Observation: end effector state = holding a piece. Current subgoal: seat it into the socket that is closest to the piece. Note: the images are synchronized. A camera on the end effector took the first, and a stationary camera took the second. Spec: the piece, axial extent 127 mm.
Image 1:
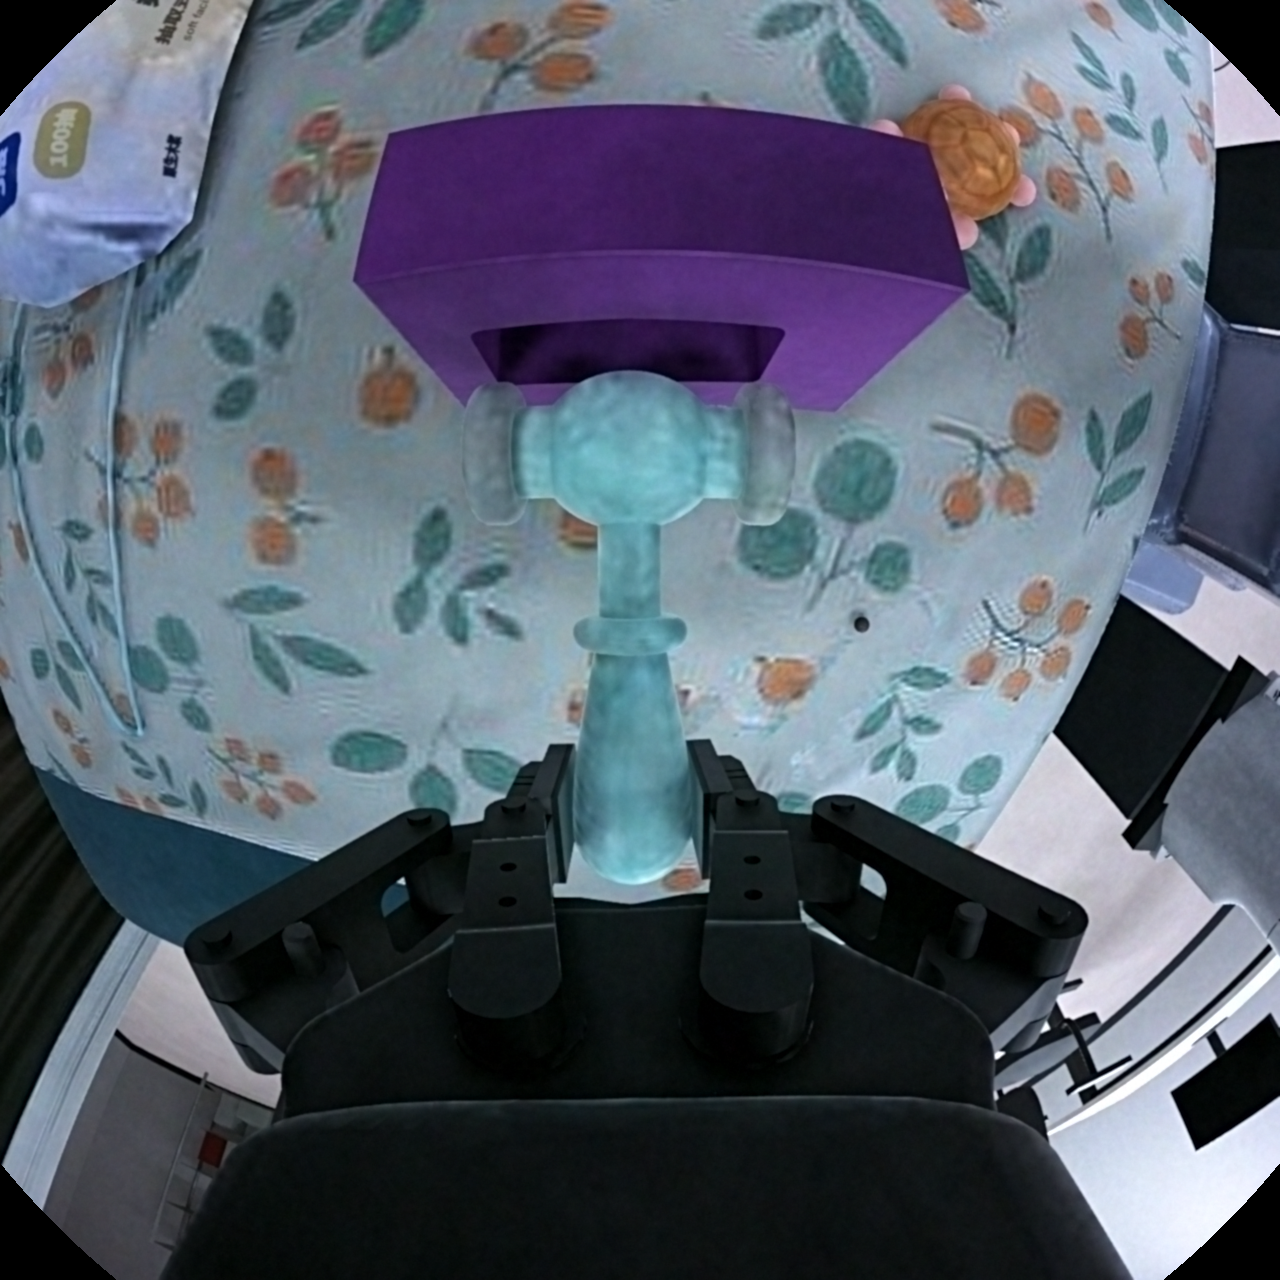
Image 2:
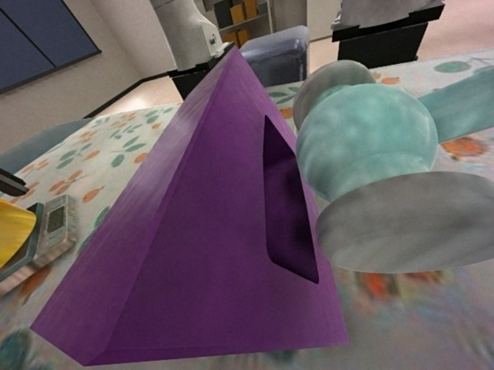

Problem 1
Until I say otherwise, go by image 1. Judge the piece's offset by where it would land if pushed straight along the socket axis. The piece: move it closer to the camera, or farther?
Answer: Farther
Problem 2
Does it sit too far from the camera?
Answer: No.
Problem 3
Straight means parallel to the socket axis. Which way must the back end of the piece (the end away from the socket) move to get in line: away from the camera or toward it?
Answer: Toward it
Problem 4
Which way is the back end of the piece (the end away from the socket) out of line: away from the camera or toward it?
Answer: Away from the camera
